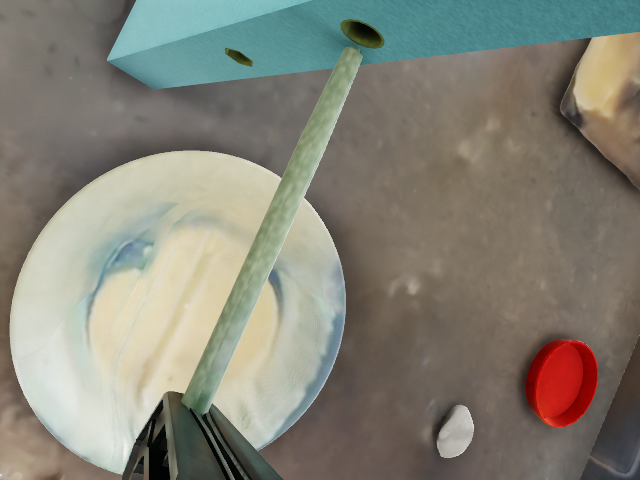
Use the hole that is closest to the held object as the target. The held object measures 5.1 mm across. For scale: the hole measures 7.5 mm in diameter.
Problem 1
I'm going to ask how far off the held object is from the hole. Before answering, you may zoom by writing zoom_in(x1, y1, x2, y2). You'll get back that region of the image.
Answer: zoom_in(240, 0, 450, 210)
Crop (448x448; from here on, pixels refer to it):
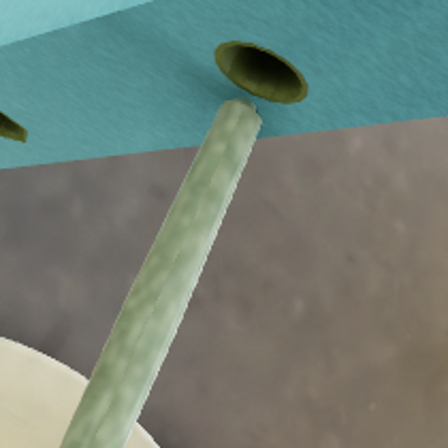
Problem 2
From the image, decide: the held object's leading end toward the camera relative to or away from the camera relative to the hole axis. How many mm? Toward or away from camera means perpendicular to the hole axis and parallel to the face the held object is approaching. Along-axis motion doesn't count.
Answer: 6.0 mm away
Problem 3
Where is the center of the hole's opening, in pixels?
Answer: (261, 73)
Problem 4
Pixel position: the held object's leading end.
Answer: (245, 104)
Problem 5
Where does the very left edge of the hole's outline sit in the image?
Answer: (220, 53)
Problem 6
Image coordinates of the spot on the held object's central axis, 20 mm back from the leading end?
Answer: (155, 304)
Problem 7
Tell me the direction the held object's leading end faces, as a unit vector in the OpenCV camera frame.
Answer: [0.40, -0.91, 0.08]
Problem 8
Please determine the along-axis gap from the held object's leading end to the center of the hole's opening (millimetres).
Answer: 0.3
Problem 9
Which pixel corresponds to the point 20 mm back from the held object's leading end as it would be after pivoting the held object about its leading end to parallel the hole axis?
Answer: (155, 303)
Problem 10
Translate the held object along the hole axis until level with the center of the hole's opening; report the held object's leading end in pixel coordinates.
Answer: (247, 101)
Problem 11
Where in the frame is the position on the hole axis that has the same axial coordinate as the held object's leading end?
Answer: (259, 76)
